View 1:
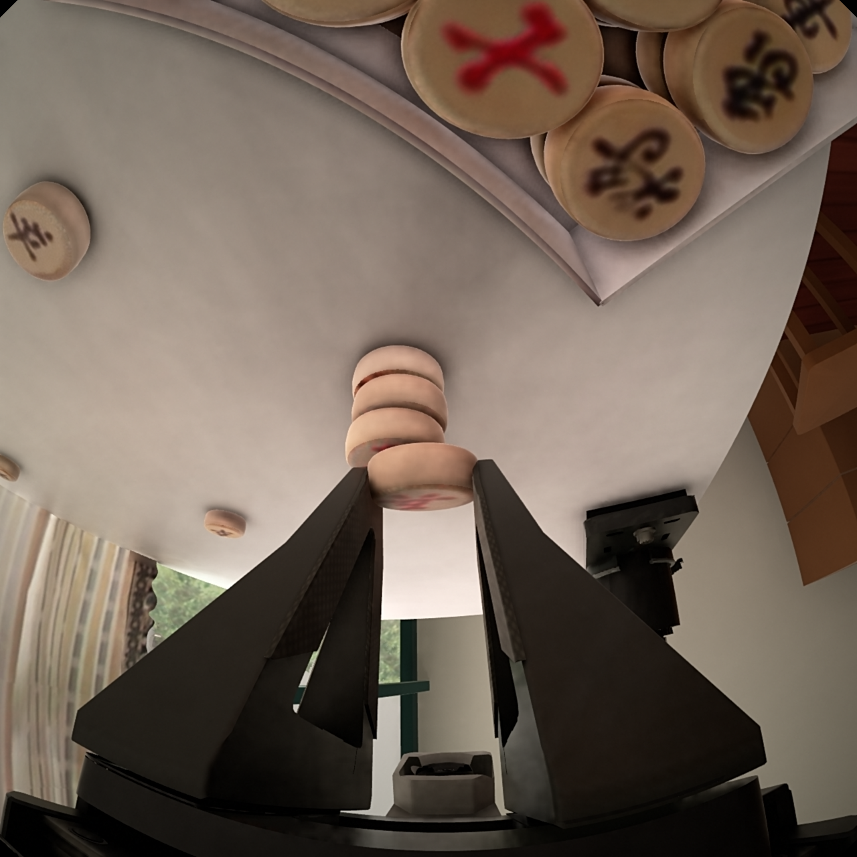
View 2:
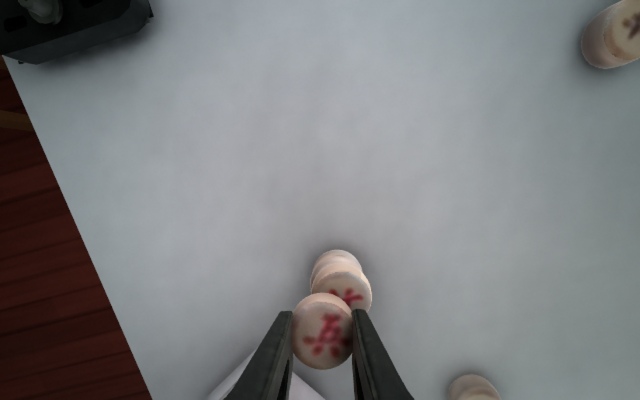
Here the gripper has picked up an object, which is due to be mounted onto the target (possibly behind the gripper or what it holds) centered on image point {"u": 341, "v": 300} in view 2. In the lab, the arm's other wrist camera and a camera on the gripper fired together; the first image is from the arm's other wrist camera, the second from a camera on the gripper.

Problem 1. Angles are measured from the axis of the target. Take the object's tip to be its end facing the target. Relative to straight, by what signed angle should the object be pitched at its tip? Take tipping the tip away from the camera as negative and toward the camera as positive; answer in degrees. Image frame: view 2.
+10°

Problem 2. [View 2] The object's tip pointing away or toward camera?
away

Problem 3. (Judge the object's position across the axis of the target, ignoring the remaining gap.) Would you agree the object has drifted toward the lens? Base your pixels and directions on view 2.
No

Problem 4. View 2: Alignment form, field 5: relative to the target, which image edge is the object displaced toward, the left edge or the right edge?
Left edge
